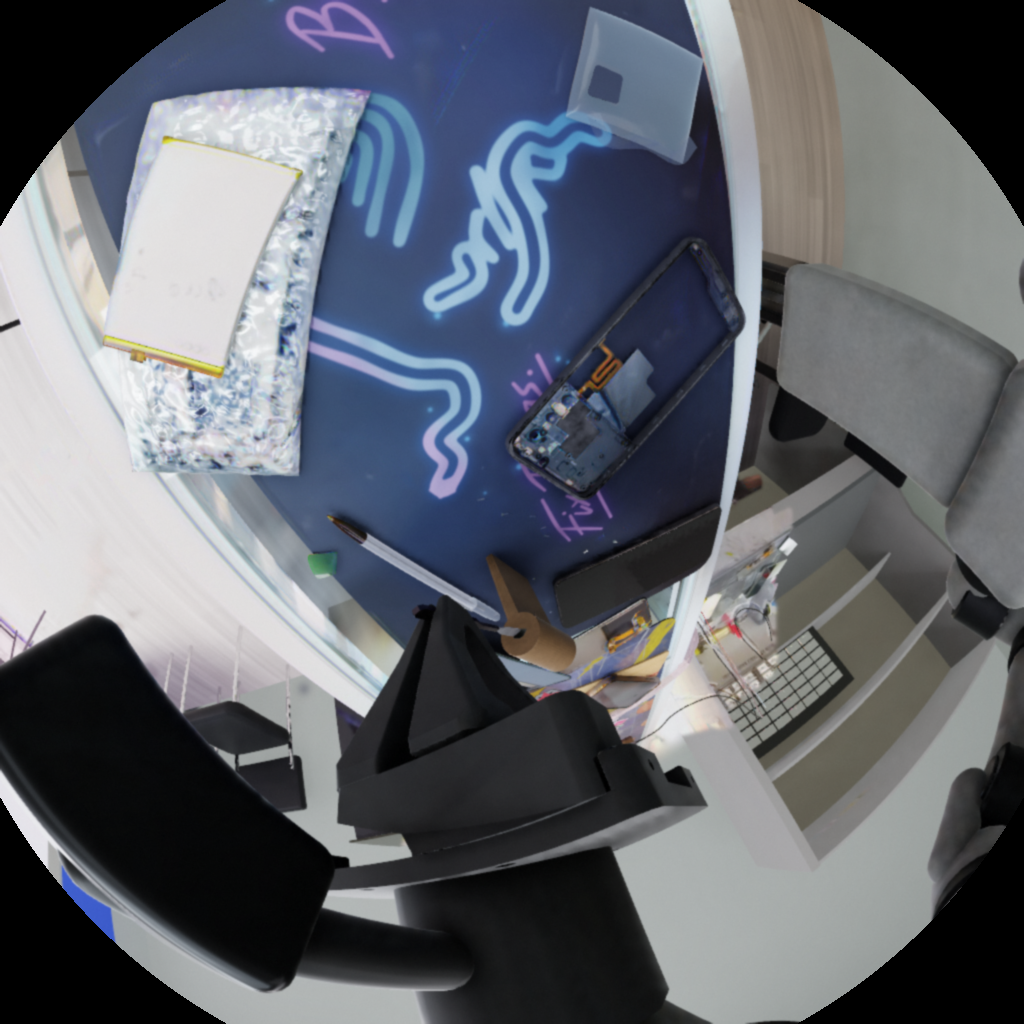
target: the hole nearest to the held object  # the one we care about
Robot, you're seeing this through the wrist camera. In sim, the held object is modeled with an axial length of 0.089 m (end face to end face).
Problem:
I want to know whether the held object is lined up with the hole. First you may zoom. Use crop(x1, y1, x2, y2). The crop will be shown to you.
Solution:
crop(450, 570, 550, 670)
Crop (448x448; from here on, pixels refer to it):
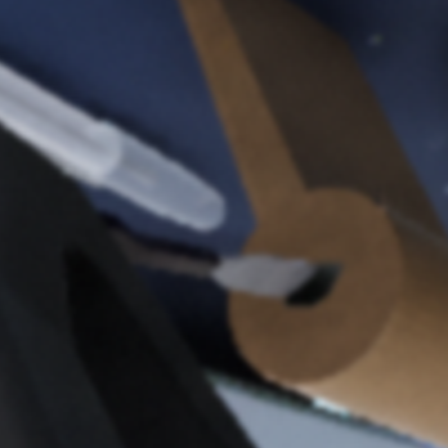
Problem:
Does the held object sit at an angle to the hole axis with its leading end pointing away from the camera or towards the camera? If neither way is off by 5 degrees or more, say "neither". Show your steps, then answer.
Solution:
Leading end at [302, 282]
30 mm back along its center line: [190, 259]
If it were straight, that would be at [149, 204]
The difference has a component of 54.2 px towards the camera
At about 7.0 px/mm, that's 54.2 / 7.0 = 7.7 mm
Its back end leans asin(7.7 / 30) = 15° that way, so its leading end points away from the camera
So: Away
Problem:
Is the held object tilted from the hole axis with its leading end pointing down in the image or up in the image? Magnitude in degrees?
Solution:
Up, 6 degrees
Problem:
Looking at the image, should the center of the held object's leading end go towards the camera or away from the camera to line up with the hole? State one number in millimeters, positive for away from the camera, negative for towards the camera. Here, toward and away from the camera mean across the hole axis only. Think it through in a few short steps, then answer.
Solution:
Leading end at [302, 282], hole at [312, 284]
Gap along the axis ≈ 9.5 mm
Pushed straight in, it lands at [344, 303]
Its miss has a component of 36.7 px towards the camera
Scale that way ≈ 6.42 px/mm
Offset = 36.7 / 6.42 = 5.7 mm
So: 5.7
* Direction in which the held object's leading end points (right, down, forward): [0.40, 0.35, 0.85]
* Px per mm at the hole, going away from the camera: 6.3
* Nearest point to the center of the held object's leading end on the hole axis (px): [270, 263]
